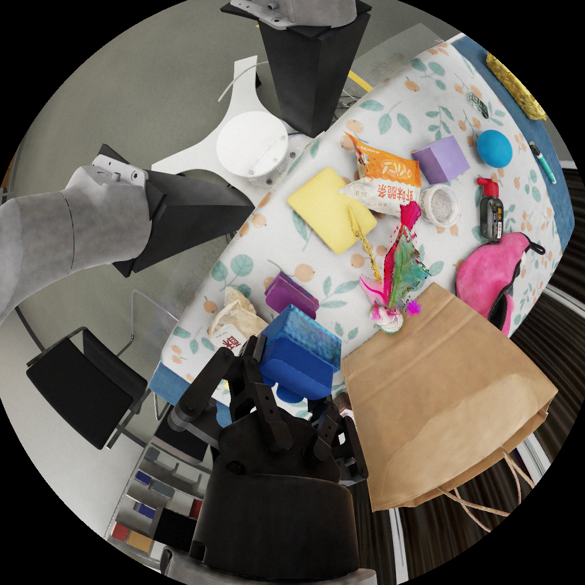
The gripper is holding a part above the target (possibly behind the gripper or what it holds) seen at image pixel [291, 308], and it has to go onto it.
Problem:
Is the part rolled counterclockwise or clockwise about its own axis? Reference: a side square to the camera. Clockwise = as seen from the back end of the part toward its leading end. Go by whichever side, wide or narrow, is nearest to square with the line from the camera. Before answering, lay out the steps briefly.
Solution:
Across its leading end, its midline runs from (271, 321) to (320, 354)
Square to the camera, that would run from (267, 331) to (327, 346)
So it's rolled about 28° clockwise
=> Clockwise
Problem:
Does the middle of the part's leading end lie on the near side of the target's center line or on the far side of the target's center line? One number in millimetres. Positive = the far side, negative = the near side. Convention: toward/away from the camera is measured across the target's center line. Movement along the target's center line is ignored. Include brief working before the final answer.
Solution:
Leading end at (297, 339), target at (291, 308)
Gap along the axis ≈ 34.1 mm
Pushed straight on, it lands at (298, 322)
Its miss has a component of 12.7 px to the far side
Scale that way ≈ 0.79 px/mm
Offset = 12.7 / 0.79 = 16.1 mm
=> 16.1
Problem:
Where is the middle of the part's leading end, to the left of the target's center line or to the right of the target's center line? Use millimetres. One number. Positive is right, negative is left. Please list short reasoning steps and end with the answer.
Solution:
Leading end at (297, 339), target at (291, 308)
Gap along the axis ≈ 34.1 mm
Pushed straight on, it lands at (298, 322)
Its miss has a component of 7.8 px right
Scale that way ≈ 0.9 px/mm
Offset = 7.8 / 0.9 = 8.7 mm
=> 8.7
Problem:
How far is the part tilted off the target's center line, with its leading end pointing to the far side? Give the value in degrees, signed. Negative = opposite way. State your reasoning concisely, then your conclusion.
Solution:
If it were straight, the part would be seen about 34° from end-on
It's seen about 47° from end-on
Its back end leans 47 - 34 = 13° to the far side, so its leading end points to the near side
=> -13
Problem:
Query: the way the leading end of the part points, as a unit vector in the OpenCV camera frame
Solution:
[0.20, -0.55, 0.81]
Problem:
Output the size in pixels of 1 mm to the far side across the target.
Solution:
0.8
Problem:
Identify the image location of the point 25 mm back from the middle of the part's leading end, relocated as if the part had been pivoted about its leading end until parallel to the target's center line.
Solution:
(296, 354)
